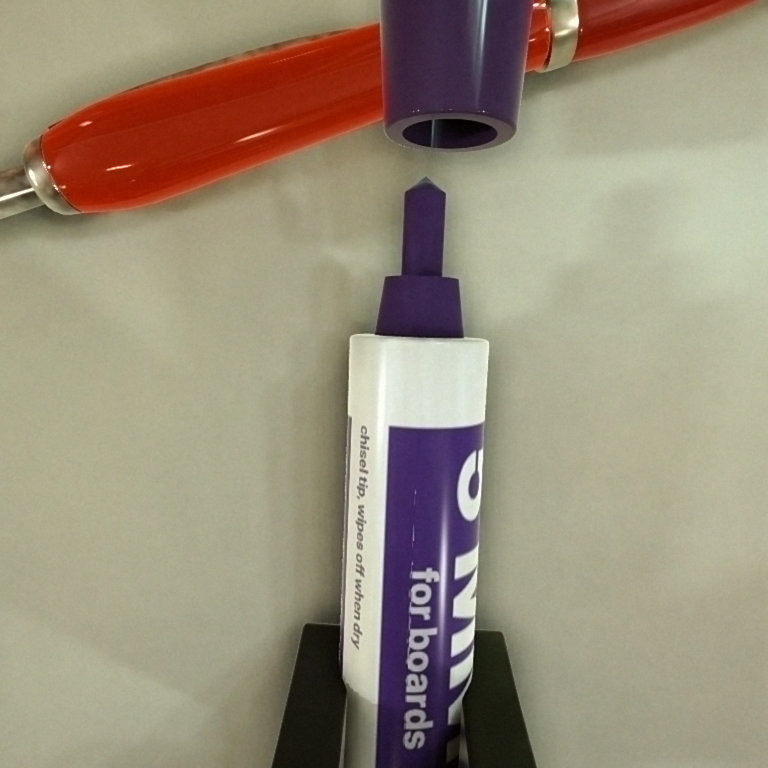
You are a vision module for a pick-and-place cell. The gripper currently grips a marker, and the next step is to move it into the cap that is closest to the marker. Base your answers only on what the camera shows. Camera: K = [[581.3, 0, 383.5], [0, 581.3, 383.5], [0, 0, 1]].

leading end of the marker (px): (425, 176)
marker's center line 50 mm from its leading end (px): (409, 578)
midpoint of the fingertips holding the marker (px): (402, 689)
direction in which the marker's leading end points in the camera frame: [0.04, -0.99, -0.11]
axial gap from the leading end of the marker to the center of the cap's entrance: 4.9 mm
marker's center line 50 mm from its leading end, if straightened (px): (409, 577)
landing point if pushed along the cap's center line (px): (427, 133)

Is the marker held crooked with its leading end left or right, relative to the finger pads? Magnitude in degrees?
left, 1.2 deg

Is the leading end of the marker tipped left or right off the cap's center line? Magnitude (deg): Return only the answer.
0.0 deg
